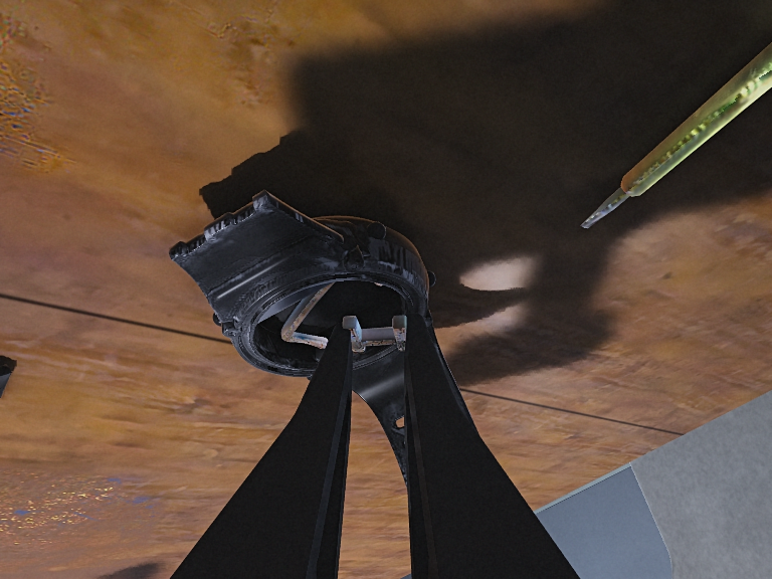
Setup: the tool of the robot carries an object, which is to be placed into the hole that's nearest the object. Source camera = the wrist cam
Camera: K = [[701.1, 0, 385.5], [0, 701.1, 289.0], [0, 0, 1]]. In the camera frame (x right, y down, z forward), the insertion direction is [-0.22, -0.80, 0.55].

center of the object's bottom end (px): x=378, y=326
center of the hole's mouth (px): x=332, y=328
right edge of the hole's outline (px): x=409, y=309
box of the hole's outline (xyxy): [254, 280, 408, 368]
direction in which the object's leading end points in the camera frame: [0.01, -0.87, 0.49]
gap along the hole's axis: 3.1 mm
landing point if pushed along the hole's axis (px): x=375, y=315
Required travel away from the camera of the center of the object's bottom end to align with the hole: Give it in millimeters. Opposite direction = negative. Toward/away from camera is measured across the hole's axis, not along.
0.9
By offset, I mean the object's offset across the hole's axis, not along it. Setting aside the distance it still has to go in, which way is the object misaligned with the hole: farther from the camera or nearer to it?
Nearer
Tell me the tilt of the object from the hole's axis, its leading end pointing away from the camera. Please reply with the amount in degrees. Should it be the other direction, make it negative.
-4
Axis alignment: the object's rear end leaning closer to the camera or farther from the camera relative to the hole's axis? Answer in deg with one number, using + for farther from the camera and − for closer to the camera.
4
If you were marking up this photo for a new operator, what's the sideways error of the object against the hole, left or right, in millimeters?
Right, 10.2 mm
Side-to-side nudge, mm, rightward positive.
-10.2 mm
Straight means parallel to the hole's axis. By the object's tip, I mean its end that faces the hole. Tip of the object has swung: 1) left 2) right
2
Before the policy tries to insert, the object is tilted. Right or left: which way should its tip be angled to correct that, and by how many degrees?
Left, 13 degrees
